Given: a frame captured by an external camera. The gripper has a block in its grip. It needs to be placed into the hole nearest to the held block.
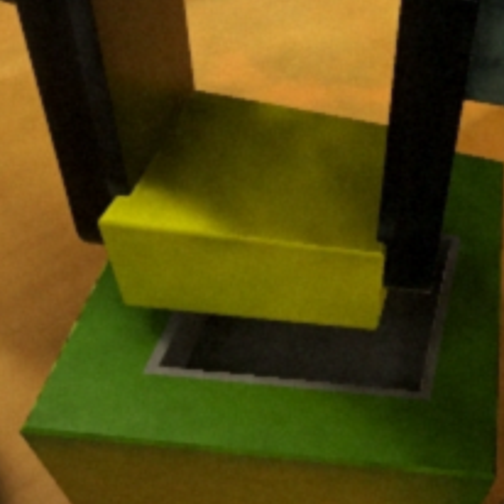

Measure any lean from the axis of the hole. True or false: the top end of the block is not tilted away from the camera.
False
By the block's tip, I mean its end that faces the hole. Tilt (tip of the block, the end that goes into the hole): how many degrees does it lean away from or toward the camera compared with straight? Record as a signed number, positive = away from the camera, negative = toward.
-5°
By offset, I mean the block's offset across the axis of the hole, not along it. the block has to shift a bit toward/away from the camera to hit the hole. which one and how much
toward, 4 mm
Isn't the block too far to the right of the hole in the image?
No
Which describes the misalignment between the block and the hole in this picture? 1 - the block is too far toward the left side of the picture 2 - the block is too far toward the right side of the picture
1
